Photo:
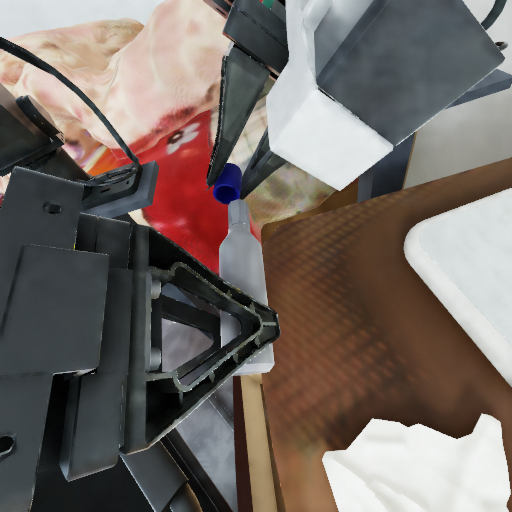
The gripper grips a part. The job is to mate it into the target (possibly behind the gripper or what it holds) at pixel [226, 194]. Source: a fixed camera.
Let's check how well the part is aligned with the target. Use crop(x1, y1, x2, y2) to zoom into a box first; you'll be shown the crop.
crop(200, 150, 310, 260)
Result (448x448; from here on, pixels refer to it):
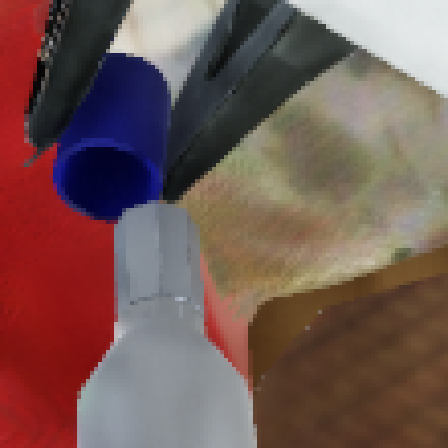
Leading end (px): (155, 228)
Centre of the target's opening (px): (106, 182)
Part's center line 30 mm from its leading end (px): (165, 383)
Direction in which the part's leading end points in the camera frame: [-0.08, -0.88, 0.47]
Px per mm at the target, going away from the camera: 4.6
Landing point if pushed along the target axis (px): (157, 211)

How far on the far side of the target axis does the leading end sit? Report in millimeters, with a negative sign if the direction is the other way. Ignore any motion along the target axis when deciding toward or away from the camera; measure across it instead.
4.5

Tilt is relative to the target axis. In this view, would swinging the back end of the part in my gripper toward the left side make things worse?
No

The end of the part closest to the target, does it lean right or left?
It leans left.

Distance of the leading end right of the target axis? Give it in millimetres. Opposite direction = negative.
8.9

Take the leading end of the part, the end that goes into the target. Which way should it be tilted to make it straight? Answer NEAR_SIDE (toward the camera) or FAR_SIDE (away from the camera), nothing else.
FAR_SIDE

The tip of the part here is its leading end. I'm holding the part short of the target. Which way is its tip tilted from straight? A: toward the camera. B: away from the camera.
A
